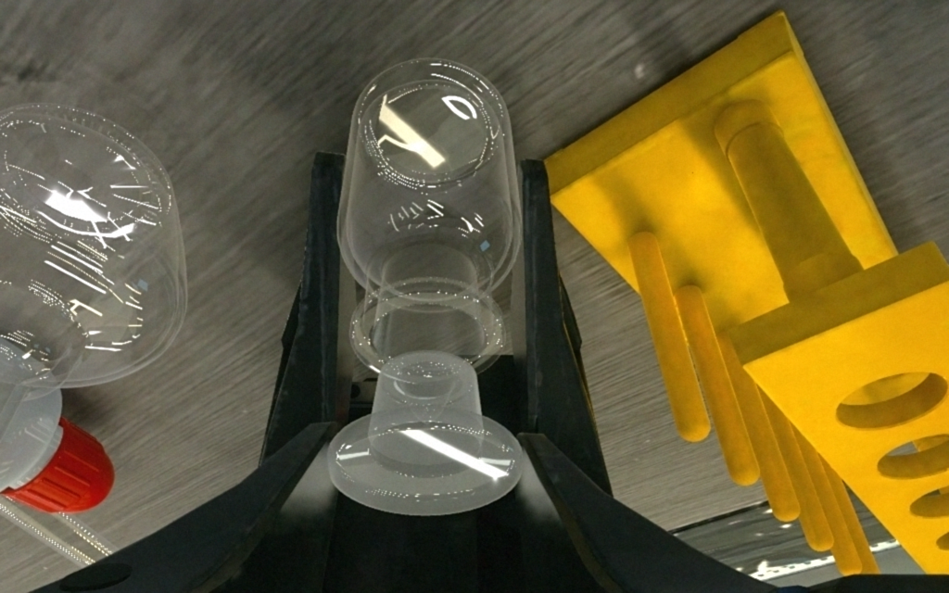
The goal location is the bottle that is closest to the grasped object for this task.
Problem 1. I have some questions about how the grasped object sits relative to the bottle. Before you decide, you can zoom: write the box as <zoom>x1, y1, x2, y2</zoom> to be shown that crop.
<zoom>330, 260, 590, 520</zoom>
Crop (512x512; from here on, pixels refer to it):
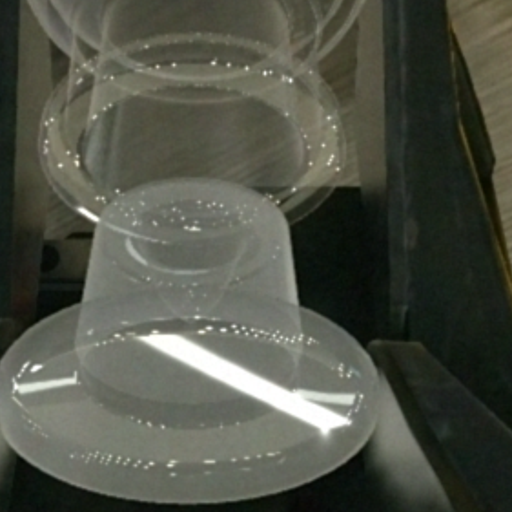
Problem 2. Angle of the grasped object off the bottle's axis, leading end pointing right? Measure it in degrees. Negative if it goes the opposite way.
+0.5
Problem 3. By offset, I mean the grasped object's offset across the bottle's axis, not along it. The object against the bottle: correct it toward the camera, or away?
toward the camera
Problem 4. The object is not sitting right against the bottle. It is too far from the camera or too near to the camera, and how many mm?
Too far from the camera, by 8.4 mm.
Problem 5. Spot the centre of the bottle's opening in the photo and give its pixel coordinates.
(193, 161)
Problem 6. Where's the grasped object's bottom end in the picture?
(192, 236)
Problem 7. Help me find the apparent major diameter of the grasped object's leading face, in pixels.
195 px
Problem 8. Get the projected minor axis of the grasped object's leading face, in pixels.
113 px
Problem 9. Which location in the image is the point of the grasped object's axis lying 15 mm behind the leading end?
(189, 356)
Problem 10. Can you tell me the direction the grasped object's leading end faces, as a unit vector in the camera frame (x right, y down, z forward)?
[-0.02, -0.74, 0.67]
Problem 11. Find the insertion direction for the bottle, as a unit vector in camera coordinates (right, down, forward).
[-0.03, -0.75, 0.66]
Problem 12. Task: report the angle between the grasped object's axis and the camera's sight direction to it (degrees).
55.1°
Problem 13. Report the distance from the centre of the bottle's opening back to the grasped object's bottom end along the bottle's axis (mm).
3.8 mm
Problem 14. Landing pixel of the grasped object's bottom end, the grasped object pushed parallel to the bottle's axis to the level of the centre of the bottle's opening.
(193, 207)
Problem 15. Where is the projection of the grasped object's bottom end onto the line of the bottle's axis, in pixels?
(192, 190)
